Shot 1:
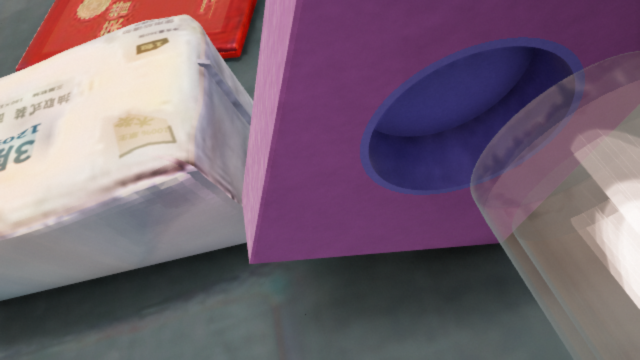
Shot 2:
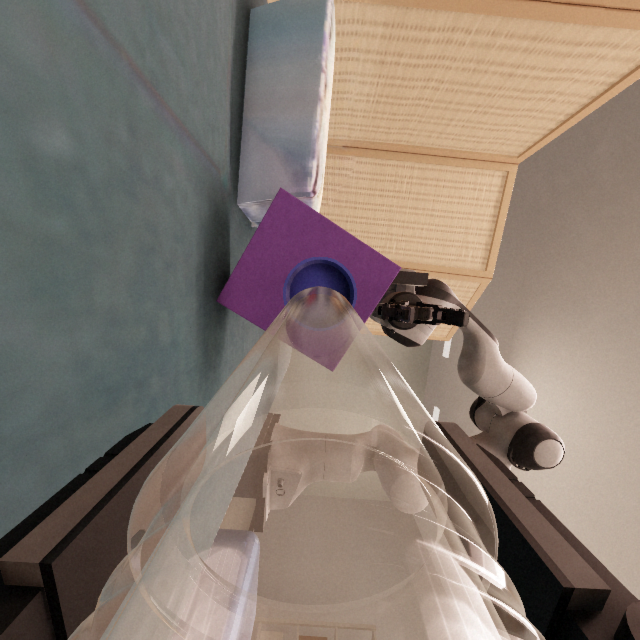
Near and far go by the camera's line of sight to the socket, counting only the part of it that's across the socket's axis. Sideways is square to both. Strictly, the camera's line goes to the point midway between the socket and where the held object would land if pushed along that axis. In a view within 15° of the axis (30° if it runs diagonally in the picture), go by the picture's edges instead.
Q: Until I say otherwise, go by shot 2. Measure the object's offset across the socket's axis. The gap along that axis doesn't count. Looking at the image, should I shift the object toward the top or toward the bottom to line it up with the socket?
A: Shift it toward the top of the image.

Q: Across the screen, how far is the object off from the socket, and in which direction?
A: 1.1 mm to the left

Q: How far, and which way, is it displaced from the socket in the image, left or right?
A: 1.1 mm left

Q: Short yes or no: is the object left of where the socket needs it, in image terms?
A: Yes

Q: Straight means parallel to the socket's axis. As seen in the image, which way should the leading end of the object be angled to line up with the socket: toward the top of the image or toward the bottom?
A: bottom

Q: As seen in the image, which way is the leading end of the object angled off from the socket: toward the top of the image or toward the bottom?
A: top

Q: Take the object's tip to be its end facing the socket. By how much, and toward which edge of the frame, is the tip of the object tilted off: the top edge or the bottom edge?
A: 8° toward the top edge
